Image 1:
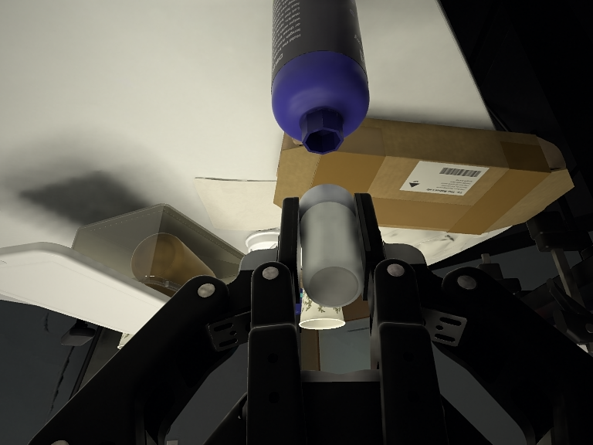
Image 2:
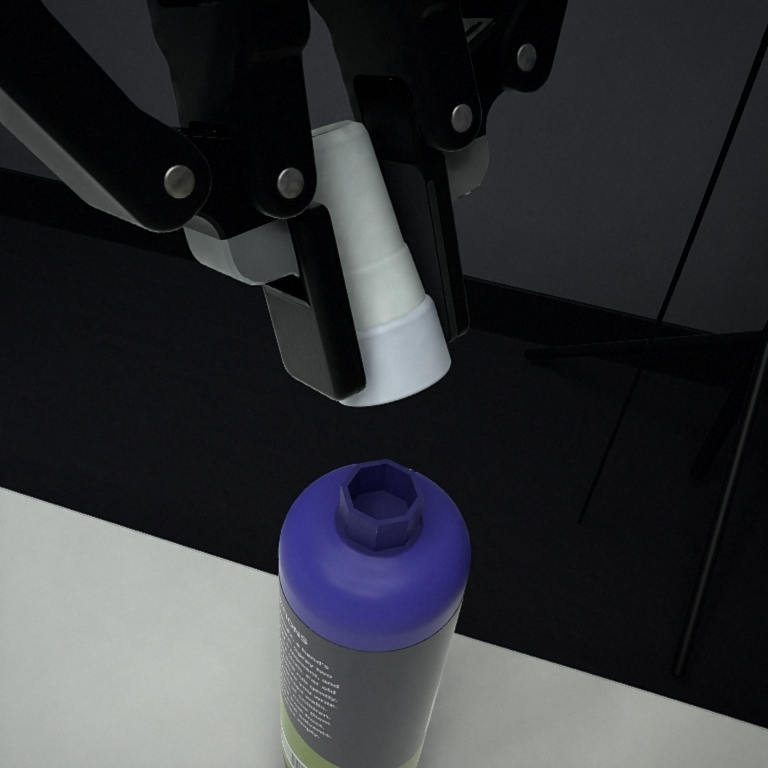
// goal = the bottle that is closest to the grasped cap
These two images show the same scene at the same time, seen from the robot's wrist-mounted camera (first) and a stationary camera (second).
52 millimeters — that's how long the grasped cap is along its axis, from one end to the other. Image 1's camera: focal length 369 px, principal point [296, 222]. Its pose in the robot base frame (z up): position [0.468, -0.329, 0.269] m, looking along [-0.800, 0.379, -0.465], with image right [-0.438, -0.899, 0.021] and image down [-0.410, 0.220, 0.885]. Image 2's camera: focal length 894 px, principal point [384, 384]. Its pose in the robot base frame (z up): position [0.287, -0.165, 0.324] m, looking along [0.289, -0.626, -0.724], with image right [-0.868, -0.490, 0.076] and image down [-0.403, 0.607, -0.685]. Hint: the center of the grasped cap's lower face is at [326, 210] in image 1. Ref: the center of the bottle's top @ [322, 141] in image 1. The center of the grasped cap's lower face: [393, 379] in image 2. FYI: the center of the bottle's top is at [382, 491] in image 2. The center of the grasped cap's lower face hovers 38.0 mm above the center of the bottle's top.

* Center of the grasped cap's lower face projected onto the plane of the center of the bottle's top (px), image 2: [379, 489]
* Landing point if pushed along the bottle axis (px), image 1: [322, 140]
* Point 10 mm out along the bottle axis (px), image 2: [386, 465]

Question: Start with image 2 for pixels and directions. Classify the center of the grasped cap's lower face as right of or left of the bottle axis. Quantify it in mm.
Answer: 0.8 mm left

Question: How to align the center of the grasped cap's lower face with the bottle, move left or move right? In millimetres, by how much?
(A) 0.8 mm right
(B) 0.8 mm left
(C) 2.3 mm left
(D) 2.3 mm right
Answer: A
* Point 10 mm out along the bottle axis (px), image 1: [324, 158]
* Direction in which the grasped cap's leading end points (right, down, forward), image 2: [0.29, 0.90, 0.33]
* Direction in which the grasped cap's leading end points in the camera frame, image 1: [0.03, -0.48, 0.88]
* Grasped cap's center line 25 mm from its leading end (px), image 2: [356, 265]

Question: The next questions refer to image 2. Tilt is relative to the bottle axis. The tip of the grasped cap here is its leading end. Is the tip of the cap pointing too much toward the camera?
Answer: Yes

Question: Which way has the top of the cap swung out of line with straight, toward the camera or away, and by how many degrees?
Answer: Away from the camera, 25°

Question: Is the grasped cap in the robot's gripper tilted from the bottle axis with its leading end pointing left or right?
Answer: Right

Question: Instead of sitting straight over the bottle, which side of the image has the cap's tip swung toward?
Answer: Right
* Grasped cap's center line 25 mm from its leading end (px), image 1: [329, 241]
